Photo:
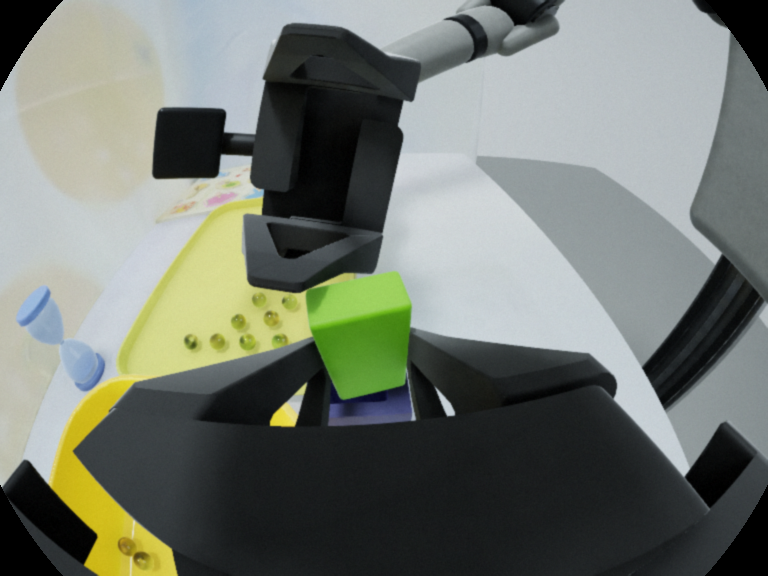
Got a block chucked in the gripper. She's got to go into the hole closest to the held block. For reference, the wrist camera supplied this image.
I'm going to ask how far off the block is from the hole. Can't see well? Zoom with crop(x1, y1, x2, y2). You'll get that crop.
crop(220, 210, 480, 470)
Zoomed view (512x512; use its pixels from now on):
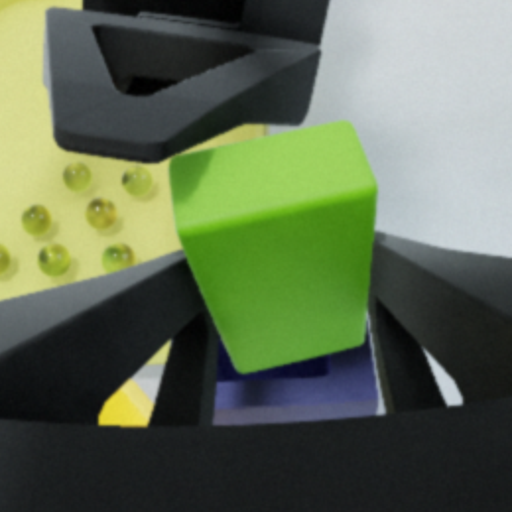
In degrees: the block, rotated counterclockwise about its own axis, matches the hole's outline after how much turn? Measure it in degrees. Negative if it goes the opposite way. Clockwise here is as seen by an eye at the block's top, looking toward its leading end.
-10
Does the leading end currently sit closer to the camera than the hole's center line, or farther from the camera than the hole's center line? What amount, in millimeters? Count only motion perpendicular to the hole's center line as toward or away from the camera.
Closer, 2.5 mm
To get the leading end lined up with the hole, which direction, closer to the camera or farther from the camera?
Farther
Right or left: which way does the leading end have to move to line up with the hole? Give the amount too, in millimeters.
Left, 7.6 mm
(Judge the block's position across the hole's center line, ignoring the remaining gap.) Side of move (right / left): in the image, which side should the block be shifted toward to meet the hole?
Left
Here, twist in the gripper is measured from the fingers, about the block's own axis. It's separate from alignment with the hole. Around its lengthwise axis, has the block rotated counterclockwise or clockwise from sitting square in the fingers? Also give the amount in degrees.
Counterclockwise, 10°
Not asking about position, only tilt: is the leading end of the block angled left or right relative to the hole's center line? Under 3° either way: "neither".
neither
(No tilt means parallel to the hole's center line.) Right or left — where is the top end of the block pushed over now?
It is pushed over to the left.
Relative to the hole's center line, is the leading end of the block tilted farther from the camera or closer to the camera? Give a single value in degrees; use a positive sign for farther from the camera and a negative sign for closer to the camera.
7
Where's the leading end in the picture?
(294,333)
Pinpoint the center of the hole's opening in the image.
(264,349)
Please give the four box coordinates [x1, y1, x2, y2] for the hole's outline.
[198, 315, 332, 382]
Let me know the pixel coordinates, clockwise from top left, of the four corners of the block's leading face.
(226,319), (348,290), (366,346), (238,377)
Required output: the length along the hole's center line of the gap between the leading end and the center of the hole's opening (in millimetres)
9.5 mm
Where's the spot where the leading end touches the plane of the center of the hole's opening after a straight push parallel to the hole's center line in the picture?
(297,353)
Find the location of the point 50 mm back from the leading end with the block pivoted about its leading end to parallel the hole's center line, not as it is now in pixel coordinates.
(277,172)
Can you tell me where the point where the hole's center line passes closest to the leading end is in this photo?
(260,328)
